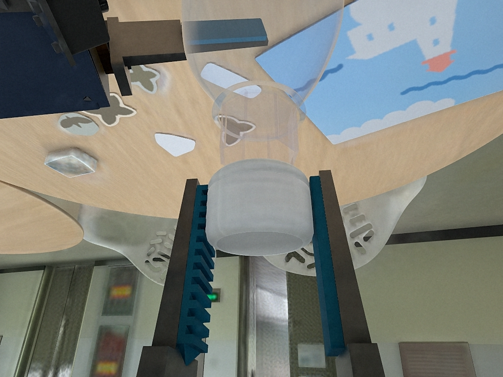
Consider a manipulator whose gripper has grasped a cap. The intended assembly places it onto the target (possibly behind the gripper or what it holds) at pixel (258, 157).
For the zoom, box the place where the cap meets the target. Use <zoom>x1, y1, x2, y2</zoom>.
<zoom>180, 100, 360, 280</zoom>
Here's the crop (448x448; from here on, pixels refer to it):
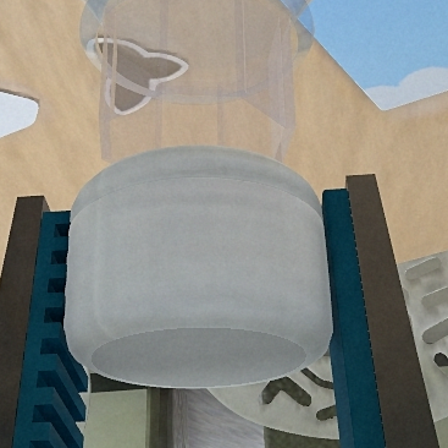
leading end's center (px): x=195, y=201
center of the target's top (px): x=195, y=143
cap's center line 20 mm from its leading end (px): x=198, y=346
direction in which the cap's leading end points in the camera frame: [-0.01, -0.90, 0.43]
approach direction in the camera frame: [0.01, -0.91, 0.42]
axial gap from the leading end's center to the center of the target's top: 7.8 mm
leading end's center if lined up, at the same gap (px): x=195, y=194
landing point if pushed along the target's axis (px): x=195, y=150
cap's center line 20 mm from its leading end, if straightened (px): x=195, y=347
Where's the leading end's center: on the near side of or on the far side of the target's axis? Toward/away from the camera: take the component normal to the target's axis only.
far side
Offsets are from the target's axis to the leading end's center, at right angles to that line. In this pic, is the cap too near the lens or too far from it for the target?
Too far
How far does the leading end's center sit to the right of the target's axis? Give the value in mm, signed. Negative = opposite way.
0.0
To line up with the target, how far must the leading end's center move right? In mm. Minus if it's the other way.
0.0
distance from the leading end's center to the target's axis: 2.0 mm
